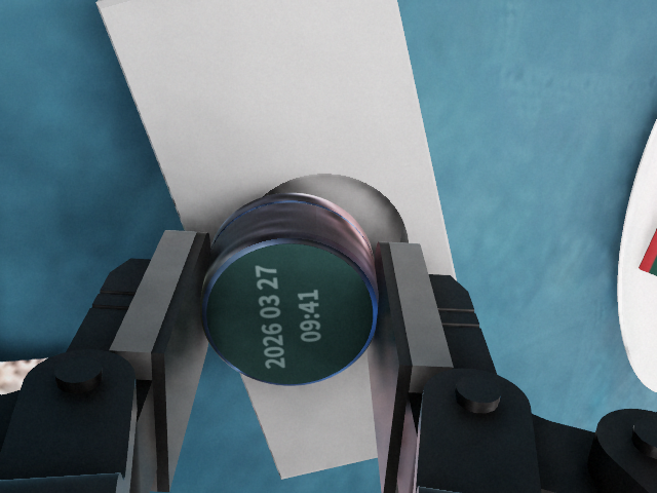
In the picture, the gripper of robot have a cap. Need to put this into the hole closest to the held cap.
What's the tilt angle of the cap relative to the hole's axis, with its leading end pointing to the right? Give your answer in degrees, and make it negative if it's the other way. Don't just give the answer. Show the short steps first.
Leading end at [291, 267]
10 mm back along its center line: [290, 298]
If it were straight, that would be at [291, 297]
The difference has a component of 0.7 px to the left
At about 6.21 px/mm, that's 0.7 / 6.21 = 0.1 mm
Its rear end leans asin(0.1 / 10) = 1° that way, so its leading end points to the right
=> 1
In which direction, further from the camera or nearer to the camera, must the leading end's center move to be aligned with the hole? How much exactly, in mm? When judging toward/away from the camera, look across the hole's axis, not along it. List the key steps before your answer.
Leading end at [291, 267], hole at [323, 253]
Gap along the axis ≈ 2.1 mm
Pushed straight in, it lands at [291, 262]
Its miss has a component of 7.1 px further from the camera
Scale that way ≈ 5.05 px/mm
Offset = 7.1 / 5.05 = 1.4 mm
=> 1.4 mm nearer
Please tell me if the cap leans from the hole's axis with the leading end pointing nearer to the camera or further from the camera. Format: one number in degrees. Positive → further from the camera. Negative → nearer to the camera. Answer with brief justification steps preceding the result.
If it were straight, the cap would be seen about 29° from end-on
It's seen about 29° from end-on
Its rear end leans 29 - 29 = 0°
=> 0
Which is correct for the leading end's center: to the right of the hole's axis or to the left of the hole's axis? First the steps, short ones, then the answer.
Leading end at [291, 267], hole at [323, 253]
Gap along the axis ≈ 2.1 mm
Pushed straight in, it lands at [291, 262]
Its miss has a component of 32.3 px to the left
Scale that way ≈ 5.73 px/mm
Offset = 32.3 / 5.73 = 5.6 mm
=> left
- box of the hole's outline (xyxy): [236, 173, 408, 326]
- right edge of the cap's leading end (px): [373, 265]
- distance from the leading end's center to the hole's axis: 5.8 mm
